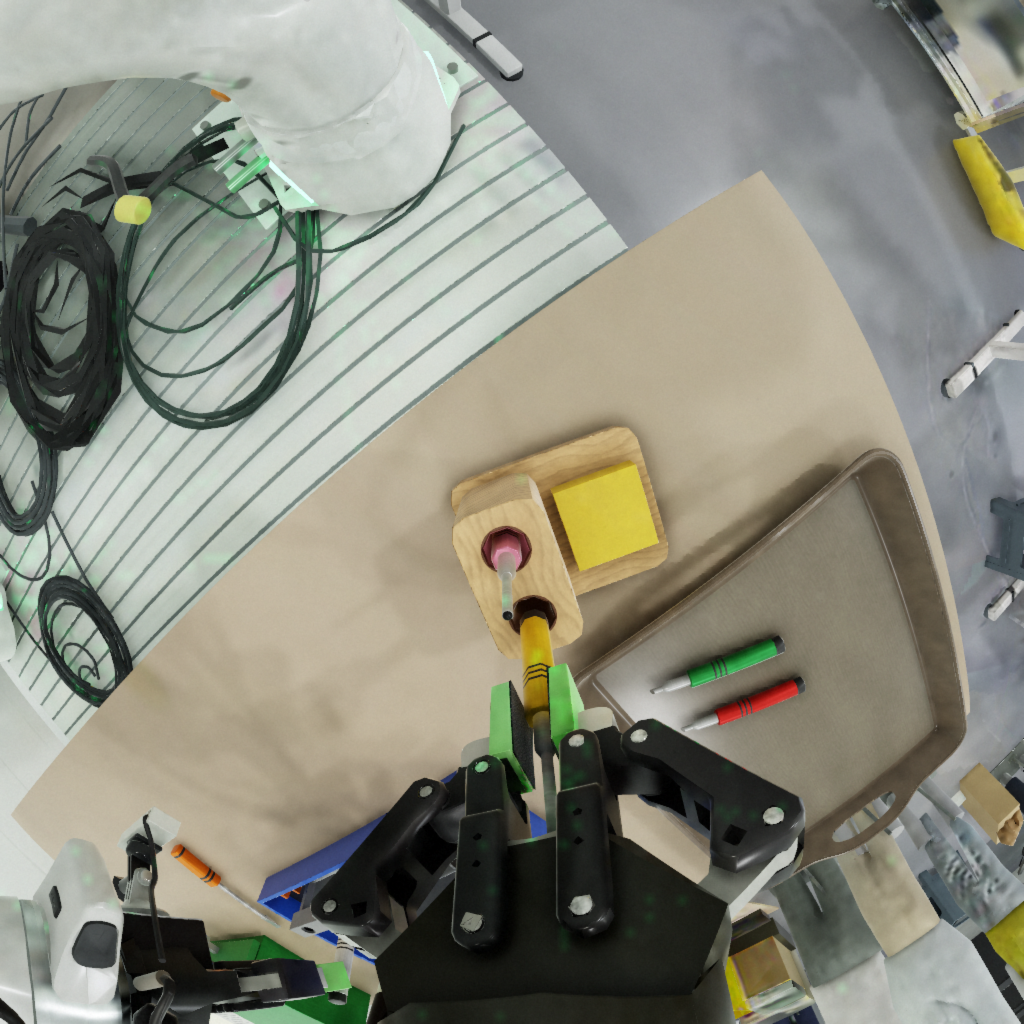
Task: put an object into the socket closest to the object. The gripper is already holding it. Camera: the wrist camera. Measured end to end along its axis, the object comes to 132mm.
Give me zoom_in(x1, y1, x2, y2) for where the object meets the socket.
zoom_in(480, 560, 590, 670)
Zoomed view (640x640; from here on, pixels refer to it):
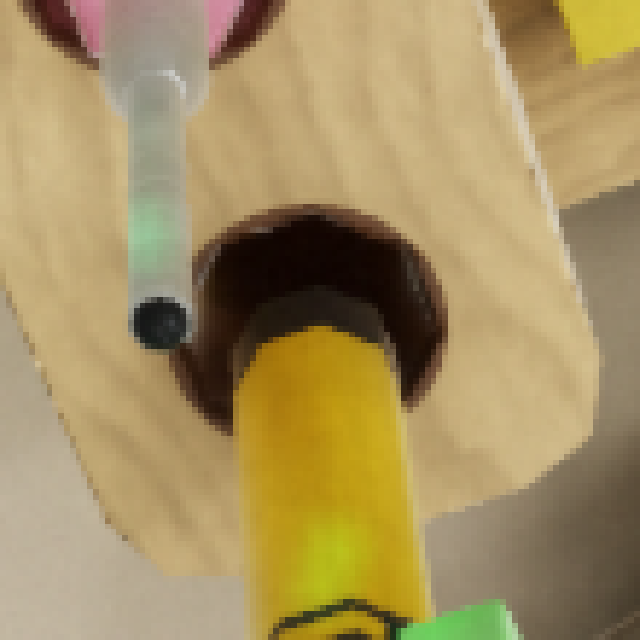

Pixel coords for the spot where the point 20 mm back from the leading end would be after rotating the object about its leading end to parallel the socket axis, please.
(327, 465)

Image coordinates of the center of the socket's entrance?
(307, 332)

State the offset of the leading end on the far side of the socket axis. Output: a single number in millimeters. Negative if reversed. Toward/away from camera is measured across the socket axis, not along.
0.4

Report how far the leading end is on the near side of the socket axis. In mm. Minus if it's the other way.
-0.4

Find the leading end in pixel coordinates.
(313, 350)

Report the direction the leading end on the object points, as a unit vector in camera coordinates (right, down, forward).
[-0.01, -0.31, 0.95]

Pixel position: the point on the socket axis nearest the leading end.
(308, 346)

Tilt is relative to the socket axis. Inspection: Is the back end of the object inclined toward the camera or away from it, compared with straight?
The back end is inclined 2° away from the camera.

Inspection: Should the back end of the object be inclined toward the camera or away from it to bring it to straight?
The back end should be inclined 2° toward the camera.

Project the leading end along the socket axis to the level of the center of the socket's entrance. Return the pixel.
(311, 336)

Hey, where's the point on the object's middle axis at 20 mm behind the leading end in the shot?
(325, 474)
